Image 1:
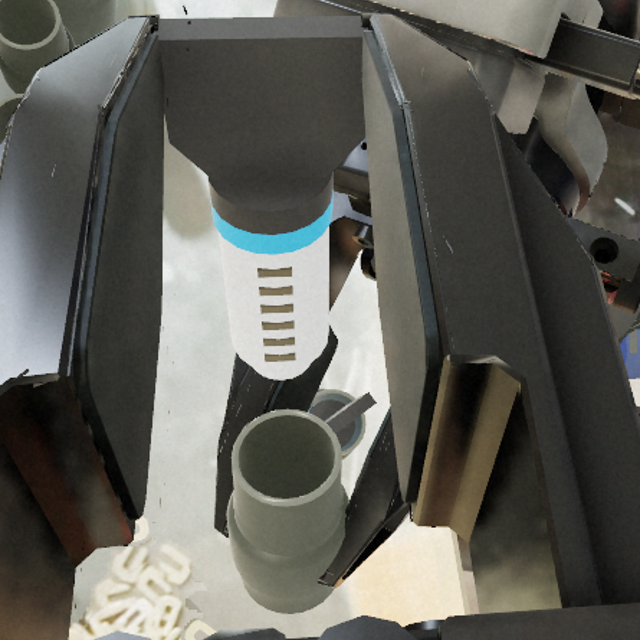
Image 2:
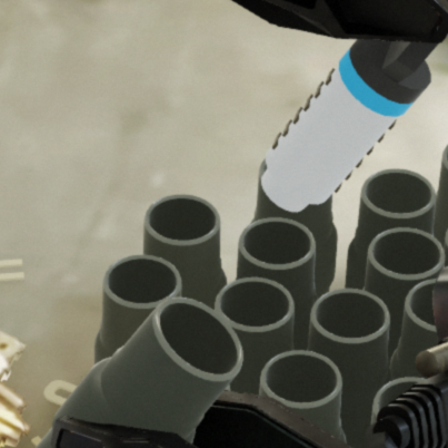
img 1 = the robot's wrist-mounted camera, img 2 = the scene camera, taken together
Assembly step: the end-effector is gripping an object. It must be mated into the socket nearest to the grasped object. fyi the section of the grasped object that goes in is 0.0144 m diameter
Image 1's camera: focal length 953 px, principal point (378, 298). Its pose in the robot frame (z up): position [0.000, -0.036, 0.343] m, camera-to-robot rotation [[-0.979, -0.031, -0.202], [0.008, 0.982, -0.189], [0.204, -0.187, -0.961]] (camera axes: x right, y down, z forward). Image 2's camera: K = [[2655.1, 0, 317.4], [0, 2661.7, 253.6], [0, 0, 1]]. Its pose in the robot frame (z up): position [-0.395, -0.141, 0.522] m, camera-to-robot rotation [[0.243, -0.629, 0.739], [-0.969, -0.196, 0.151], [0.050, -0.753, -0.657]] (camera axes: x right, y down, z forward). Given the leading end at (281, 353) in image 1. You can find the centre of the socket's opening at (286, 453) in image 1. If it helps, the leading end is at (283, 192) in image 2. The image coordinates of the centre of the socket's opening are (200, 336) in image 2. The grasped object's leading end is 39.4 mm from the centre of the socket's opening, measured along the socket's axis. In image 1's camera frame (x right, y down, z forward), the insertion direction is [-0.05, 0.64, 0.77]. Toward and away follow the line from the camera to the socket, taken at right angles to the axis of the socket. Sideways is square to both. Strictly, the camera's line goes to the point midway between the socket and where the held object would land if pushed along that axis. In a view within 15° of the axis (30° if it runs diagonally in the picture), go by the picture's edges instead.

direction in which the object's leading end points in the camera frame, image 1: [-0.04, 0.65, 0.76]
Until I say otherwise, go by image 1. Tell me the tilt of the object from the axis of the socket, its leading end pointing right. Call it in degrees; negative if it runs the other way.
0
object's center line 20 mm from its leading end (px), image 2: (341, 122)
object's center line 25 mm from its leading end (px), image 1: (274, 240)
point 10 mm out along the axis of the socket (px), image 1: (285, 425)
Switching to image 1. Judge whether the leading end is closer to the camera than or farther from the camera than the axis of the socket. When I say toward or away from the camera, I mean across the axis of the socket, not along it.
closer
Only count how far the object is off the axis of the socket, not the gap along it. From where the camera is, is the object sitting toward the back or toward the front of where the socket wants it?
front
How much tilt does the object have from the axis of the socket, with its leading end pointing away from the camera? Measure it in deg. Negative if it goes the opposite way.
-1
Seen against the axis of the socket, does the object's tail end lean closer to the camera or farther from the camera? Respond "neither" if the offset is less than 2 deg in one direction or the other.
neither
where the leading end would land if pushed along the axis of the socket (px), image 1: (287, 480)
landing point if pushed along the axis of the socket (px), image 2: (176, 321)
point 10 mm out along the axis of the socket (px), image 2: (226, 305)
